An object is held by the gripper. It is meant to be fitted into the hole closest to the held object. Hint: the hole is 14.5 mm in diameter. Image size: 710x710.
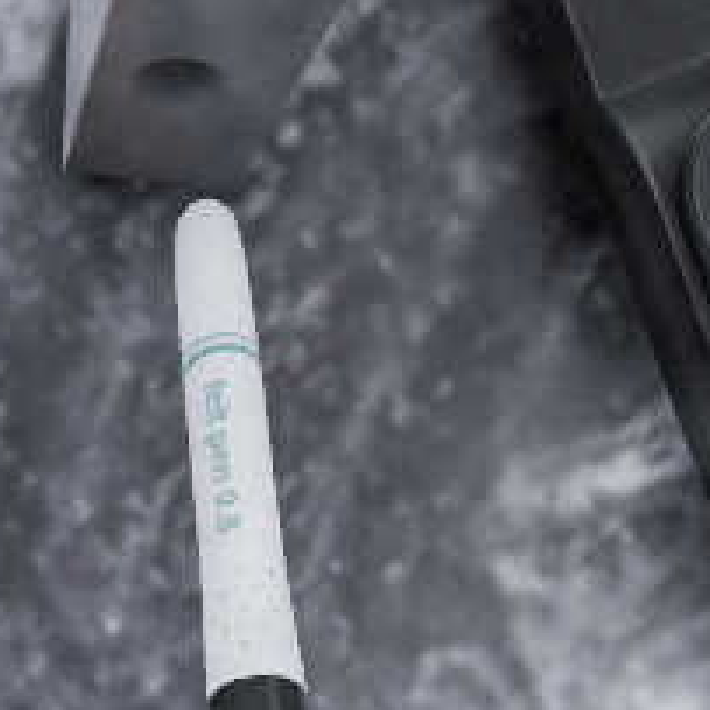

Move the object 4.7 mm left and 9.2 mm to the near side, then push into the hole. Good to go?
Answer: No. Swing the object's rear end 6 deg left and 30 deg to the far side, pivoting on its leading end. Then make that move, and slide it straight in.
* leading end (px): [204, 213]
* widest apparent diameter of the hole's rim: 101 px
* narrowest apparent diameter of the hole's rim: 47 px
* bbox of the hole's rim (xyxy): [129, 59, 229, 105]
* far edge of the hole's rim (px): [178, 106]
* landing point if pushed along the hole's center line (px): [210, 112]
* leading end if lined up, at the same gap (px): [173, 189]
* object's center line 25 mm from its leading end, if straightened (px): [195, 382]
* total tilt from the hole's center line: 31 deg
